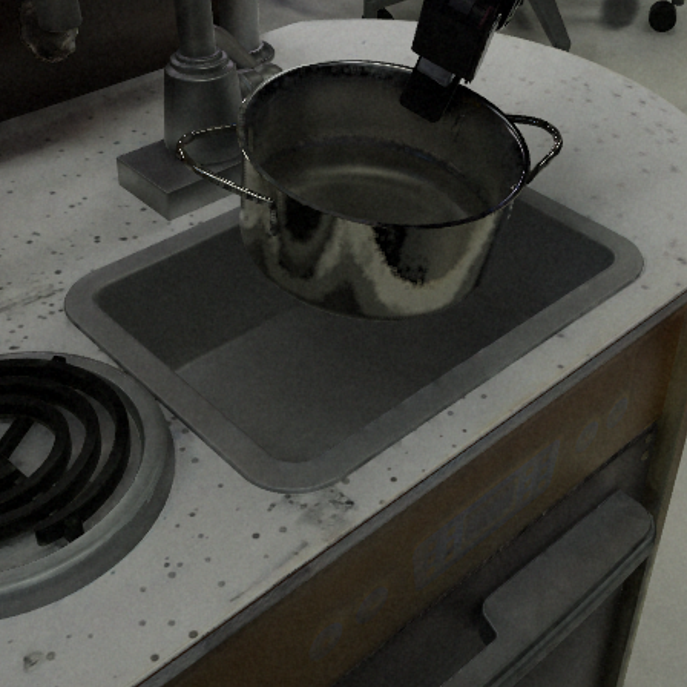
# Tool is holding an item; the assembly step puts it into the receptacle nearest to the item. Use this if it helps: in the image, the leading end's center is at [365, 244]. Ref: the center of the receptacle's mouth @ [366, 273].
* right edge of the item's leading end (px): [474, 256]
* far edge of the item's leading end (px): [367, 179]
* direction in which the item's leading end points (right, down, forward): [-0.16, 0.77, 0.62]
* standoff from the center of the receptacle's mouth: 33 mm
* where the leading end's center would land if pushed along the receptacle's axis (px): [365, 300]
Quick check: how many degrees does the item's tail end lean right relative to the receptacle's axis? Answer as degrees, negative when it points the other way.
+7
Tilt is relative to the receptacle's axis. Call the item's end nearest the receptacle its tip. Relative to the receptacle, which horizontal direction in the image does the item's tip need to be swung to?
Right
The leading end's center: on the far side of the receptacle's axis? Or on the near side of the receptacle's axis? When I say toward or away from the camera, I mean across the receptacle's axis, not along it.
near side
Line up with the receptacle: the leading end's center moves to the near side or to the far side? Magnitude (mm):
far side, 22 mm
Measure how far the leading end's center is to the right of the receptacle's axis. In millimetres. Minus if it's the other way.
0
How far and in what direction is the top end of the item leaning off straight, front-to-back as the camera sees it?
4° toward the camera
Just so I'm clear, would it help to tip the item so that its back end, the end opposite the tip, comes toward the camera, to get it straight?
No
